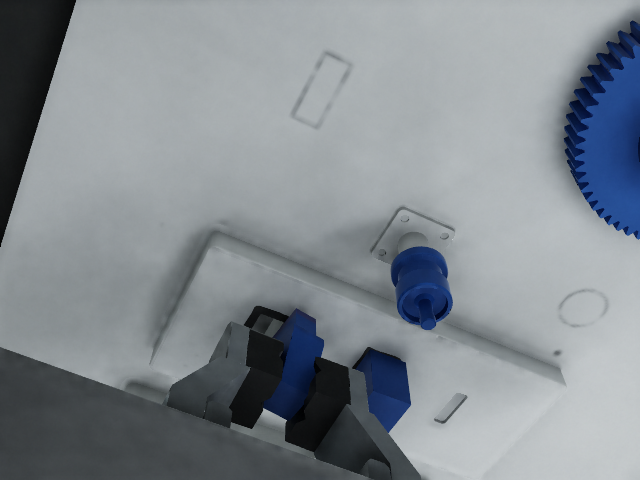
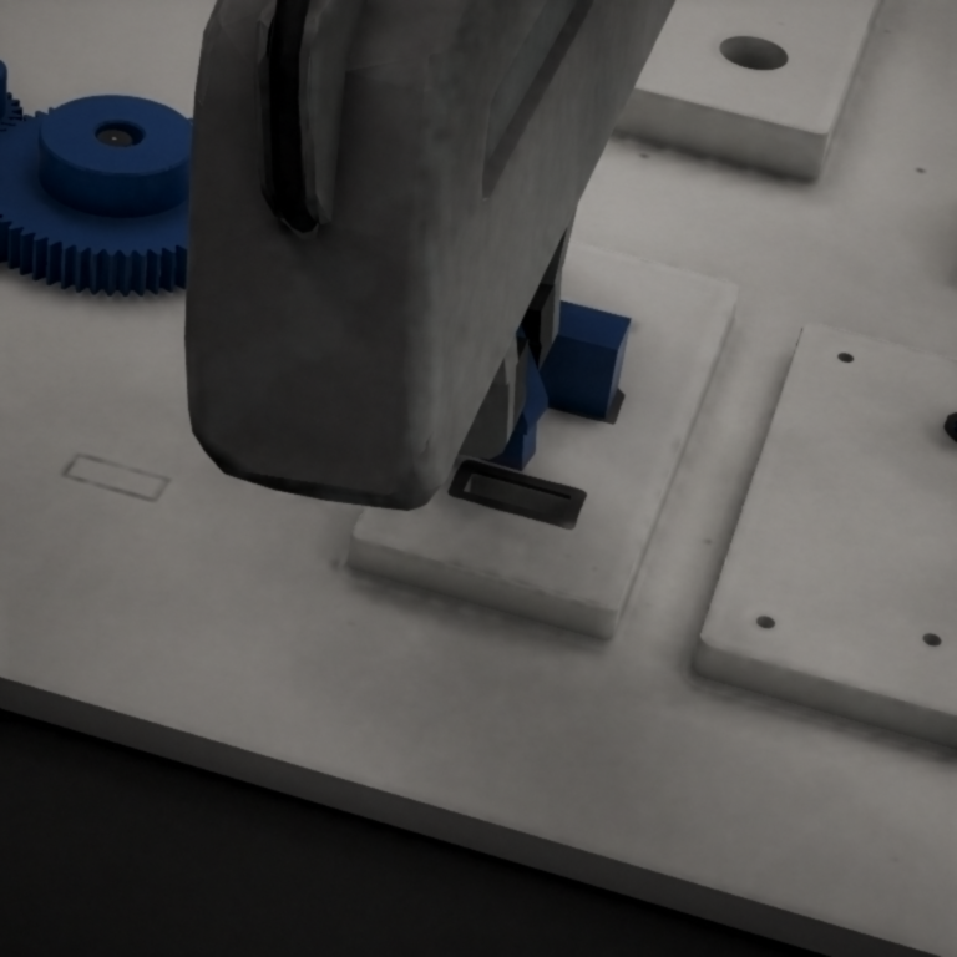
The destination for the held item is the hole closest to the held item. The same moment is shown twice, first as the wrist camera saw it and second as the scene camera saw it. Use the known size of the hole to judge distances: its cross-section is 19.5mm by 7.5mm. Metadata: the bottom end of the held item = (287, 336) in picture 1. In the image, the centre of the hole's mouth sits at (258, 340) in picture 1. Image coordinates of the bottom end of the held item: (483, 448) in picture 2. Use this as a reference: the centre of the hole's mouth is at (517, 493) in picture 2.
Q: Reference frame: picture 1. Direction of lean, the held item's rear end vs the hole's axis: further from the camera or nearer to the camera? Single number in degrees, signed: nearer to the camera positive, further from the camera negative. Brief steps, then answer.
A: Leading end at (287, 336)
20 mm back along its center line: (285, 383)
If it were straight, that would be at (284, 389)
The difference has a component of 5.4 px nearer to the camera
At about 2.78 px/mm, that's 5.4 / 2.78 = 1.9 mm
Its rear end leans asin(1.9 / 20) = 5° that way, so its leading end points further from the camera
=> 5

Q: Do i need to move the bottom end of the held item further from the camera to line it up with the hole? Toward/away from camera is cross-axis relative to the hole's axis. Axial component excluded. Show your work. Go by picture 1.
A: Picture 1: leading end at (287, 336), hole at (258, 340)
Picture 2: leading end at (483, 448), hole at (517, 493)
Let g be the gap along the axis, d the offset away from picture 1's camera, and s the offset to the right in picture 1
s ≈ 8.0 mm
In picture 1 it looks -2.0 mm out along the axis: 0.68 g + 0.74 d - 0.02 s = -2.0
In picture 2 it looks -7.7 mm across the axis (right is positive): 0.98 d - 0.2 s = -7.7
Solving: g = 4.1 mm, d = -6.2 mm
=> yes

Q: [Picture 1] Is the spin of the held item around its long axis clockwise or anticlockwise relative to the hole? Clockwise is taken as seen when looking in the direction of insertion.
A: clockwise

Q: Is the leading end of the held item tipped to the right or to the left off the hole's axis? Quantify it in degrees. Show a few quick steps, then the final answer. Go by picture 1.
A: Leading end at (287, 336)
20 mm back along its center line: (285, 383)
If it were straight, that would be at (284, 389)
The difference has a component of 0.7 px to the right
At about 3.92 px/mm, that's 0.7 / 3.92 = 0.2 mm
Its rear end leans asin(0.2 / 20) = 1° that way, so its leading end points to the left
=> 1° left
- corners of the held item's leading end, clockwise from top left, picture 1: (296, 307), (316, 319), (278, 363), (259, 353)
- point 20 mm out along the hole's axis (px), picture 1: (253, 392)
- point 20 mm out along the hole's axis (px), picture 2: (531, 407)
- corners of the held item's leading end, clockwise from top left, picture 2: (445, 425), (535, 452), (521, 471), (430, 444)
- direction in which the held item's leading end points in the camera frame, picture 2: [-0.03, 0.79, 0.61]
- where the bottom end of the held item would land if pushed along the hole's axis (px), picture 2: (480, 465)
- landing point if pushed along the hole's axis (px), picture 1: (287, 326)

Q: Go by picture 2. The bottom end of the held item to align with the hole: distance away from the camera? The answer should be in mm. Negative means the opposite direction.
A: -6.6
